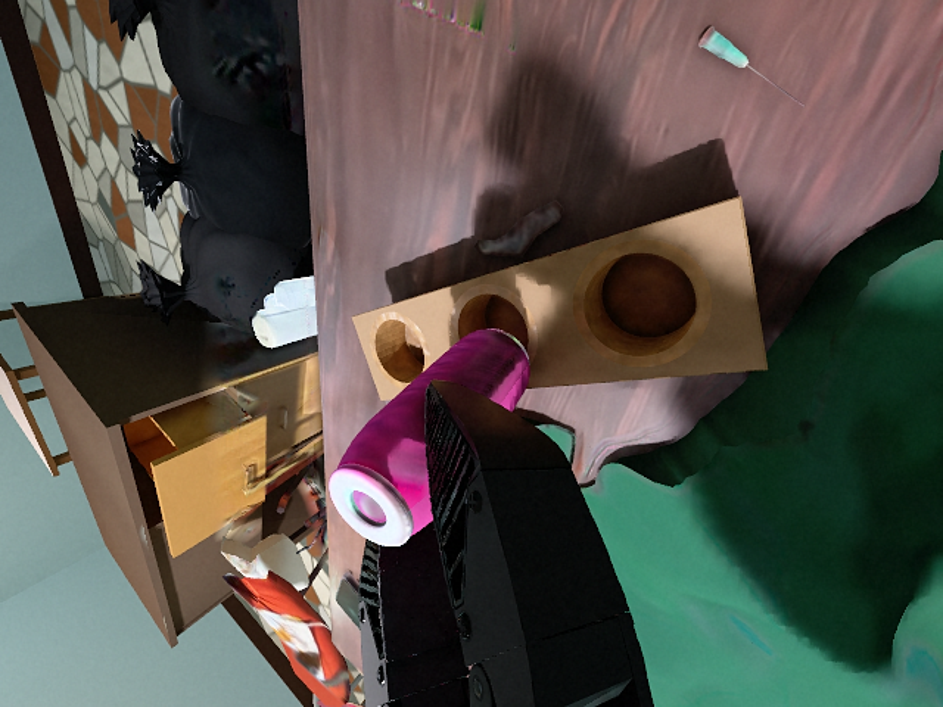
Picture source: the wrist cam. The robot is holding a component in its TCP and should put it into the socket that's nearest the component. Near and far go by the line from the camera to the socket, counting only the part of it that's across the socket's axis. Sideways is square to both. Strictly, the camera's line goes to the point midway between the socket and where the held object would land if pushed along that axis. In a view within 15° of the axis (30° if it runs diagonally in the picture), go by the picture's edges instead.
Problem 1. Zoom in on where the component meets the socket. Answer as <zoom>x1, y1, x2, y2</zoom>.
<zoom>240, 170, 650, 580</zoom>
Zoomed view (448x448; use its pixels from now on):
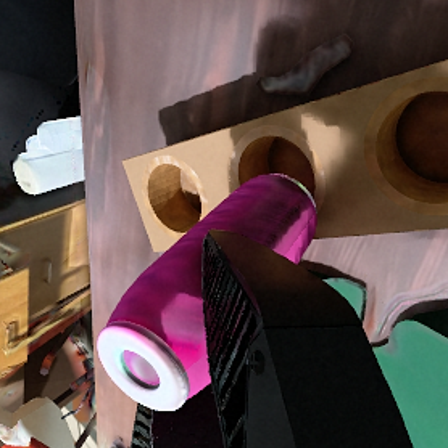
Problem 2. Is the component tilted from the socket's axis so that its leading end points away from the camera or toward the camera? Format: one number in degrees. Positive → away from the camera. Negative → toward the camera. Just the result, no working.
3
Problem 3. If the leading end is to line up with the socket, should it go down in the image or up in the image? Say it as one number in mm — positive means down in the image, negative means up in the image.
-13.7
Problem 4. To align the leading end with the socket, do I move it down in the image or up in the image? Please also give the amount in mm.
13.7 mm up
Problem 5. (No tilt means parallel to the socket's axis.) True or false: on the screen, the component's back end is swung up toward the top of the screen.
False
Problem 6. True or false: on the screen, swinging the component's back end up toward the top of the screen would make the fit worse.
False
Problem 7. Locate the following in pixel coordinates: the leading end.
(280, 208)
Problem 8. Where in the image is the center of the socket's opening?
(274, 179)
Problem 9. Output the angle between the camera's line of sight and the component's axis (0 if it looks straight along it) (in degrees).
35
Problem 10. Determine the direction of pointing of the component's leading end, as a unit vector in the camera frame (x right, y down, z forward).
[0.43, -0.42, 0.80]
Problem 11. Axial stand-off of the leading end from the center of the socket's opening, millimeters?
8.7 mm
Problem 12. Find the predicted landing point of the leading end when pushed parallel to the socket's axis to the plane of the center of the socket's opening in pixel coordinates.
(288, 203)
